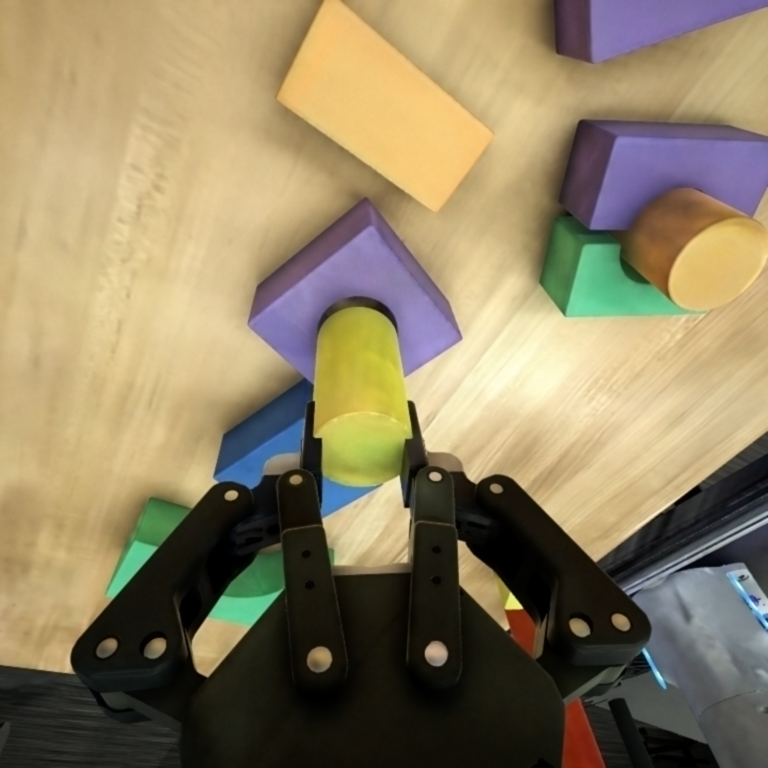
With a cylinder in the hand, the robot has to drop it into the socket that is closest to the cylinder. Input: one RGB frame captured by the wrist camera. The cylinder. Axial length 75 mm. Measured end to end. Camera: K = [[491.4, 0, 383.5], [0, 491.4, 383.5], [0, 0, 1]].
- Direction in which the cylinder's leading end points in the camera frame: [-0.07, -0.61, 0.79]
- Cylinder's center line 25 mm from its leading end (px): (358, 372)
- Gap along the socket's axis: 5 mm
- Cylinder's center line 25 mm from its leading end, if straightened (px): (359, 371)
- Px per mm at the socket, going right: 2.1
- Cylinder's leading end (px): (357, 341)

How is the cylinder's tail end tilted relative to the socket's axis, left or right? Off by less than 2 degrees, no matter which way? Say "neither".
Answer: neither
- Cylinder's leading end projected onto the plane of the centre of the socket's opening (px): (357, 335)
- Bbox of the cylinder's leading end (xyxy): [317, 306, 397, 373]
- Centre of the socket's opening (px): (357, 332)

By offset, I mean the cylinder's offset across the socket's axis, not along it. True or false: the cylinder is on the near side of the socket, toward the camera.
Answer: False

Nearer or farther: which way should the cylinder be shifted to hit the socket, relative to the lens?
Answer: Nearer
